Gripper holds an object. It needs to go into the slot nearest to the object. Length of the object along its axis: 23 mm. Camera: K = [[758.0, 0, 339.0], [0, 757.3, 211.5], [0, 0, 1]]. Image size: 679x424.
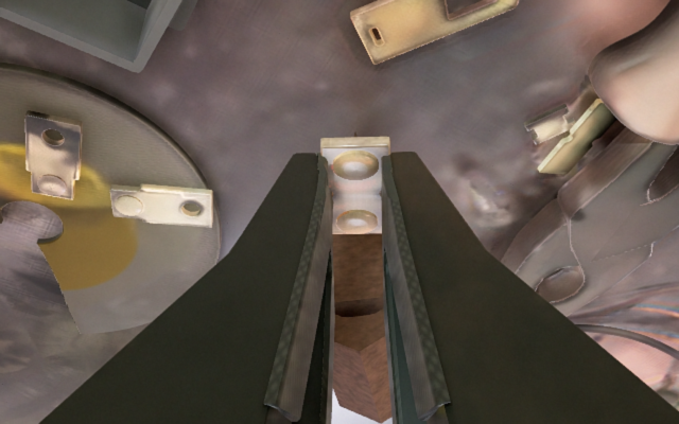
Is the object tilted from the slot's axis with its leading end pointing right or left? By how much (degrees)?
7° left
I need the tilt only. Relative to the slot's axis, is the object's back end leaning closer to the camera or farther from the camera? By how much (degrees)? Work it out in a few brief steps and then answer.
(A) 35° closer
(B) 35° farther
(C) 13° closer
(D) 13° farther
Leading end at x=357, y=232
20 mm back along its center line: x=355, y=158
If it were straight, that would be at x=334, y=140
The difference has a component of 19.9 px closer to the camera
At about 4.47 px/mm, that's 19.9 / 4.47 = 4.5 mm
Its back end leans asin(4.5 / 20) = 13° that way, so its leading end points farther from the camera
Answer: C
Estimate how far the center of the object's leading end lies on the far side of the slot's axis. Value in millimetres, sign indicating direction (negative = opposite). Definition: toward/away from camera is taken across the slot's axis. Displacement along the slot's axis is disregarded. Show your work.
Leading end at x=357, y=232, slot at x=358, y=307
Gap along the axis ≈ 24.9 mm
Pushed straight in, it lands at x=380, y=322
Its miss has a component of 19.3 px closer to the camera
Scale that way ≈ 4.22 px/mm
Offset = 19.3 / 4.22 = 4.6 mm
Answer: -4.6
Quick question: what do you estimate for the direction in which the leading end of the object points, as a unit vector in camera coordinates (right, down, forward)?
[0.03, 0.55, 0.84]
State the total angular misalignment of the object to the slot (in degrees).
15
